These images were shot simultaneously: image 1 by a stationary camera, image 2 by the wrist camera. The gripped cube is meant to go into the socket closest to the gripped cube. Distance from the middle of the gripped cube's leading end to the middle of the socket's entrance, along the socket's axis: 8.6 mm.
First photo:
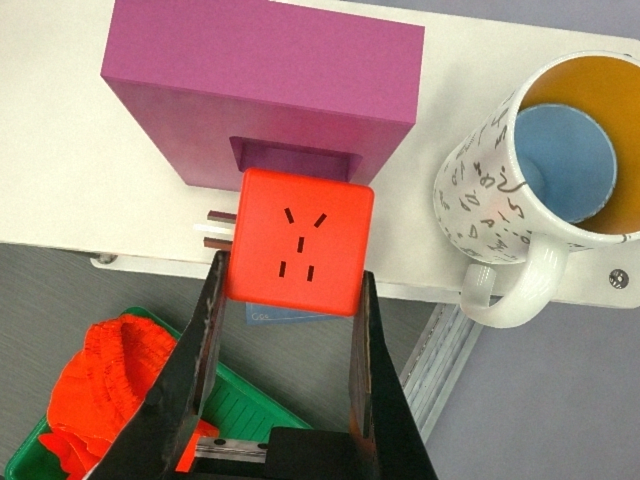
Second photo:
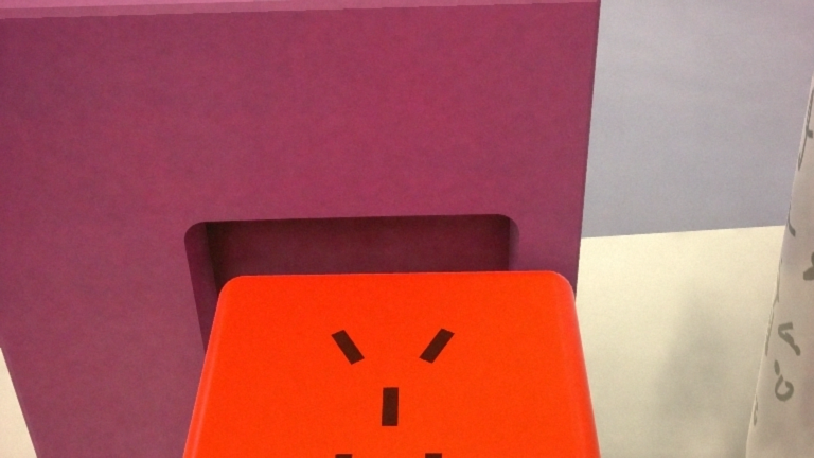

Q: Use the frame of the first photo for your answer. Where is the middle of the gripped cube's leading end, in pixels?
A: (308, 183)
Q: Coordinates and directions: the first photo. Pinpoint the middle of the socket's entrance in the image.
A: (294, 164)
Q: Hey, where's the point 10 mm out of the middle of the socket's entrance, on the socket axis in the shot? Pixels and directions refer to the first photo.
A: (292, 183)
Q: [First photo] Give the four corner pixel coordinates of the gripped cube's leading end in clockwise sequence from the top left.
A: (247, 165), (374, 185), (356, 198), (256, 181)
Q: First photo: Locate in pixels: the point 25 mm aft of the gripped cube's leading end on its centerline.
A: (301, 232)
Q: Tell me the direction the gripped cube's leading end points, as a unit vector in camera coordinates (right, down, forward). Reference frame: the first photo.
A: [0.15, -0.99, 0.02]
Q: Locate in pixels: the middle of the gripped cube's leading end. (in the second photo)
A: (401, 377)
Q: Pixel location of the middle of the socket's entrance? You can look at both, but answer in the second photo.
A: (359, 346)
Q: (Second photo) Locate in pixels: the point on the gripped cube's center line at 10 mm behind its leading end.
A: (400, 419)
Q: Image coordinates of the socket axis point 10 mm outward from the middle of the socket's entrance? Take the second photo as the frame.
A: (357, 381)
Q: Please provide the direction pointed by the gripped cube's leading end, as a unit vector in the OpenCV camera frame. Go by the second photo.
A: [0.01, -0.65, 0.76]
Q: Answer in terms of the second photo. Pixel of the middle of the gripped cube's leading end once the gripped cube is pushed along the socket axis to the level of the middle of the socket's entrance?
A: (401, 348)
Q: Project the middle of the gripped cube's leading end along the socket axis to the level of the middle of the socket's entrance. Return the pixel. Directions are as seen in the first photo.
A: (310, 167)
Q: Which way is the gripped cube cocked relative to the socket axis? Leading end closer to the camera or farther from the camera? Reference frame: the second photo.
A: closer
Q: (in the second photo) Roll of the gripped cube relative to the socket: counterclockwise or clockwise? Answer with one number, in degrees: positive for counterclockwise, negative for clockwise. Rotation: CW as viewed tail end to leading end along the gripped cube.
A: 0.3
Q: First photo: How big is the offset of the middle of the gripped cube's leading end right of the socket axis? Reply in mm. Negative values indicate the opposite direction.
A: 8
